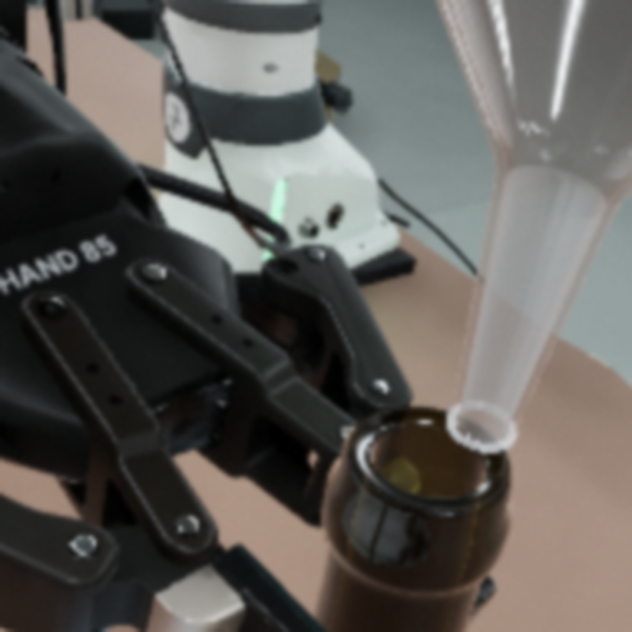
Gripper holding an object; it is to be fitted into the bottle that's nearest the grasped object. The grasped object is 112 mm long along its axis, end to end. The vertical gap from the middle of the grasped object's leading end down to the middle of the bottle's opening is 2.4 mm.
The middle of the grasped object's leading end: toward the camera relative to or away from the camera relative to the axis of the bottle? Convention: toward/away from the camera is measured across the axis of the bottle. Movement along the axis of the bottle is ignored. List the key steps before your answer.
Lower end at (480, 429), bottle at (430, 456)
Gap along the axis ≈ 2.4 mm
Pushed straight in, it lands at (477, 440)
Its miss has a component of 26.8 px away from the camera
Scale that way ≈ 3.52 px/mm
Offset = 26.8 / 3.52 = 7.6 mm
Final answer: away
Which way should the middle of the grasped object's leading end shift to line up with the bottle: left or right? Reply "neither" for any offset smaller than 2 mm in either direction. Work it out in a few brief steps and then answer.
Lower end at (480, 429), bottle at (430, 456)
Gap along the axis ≈ 2.4 mm
Pushed straight in, it lands at (477, 440)
Its miss has a component of 41.8 px right
Scale that way ≈ 5.88 px/mm
Offset = 41.8 / 5.88 = 7.1 mm
Final answer: left
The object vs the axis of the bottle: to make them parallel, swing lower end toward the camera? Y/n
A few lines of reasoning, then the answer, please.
If it were straight, the object would be seen about 55° from end-on
It's seen about 51° from end-on
Its top leans 55 - 51 = 4° toward the camera, so its lower end points away from the camera
Final answer: yes
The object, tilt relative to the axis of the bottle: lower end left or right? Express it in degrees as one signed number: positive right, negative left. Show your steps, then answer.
Lower end at (480, 429)
50 mm back along its center line: (572, 136)
If it were straight, that would be at (567, 125)
The difference has a component of 6.7 px right
At about 7.7 px/mm, that's 6.7 / 7.7 = 0.9 mm
Its top leans asin(0.9 / 50) = 1° that way, so its lower end points left
Final answer: -1
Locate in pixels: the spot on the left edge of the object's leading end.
(445, 420)
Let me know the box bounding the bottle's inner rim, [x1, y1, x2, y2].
[370, 419, 489, 496]
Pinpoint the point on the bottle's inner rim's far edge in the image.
(440, 422)
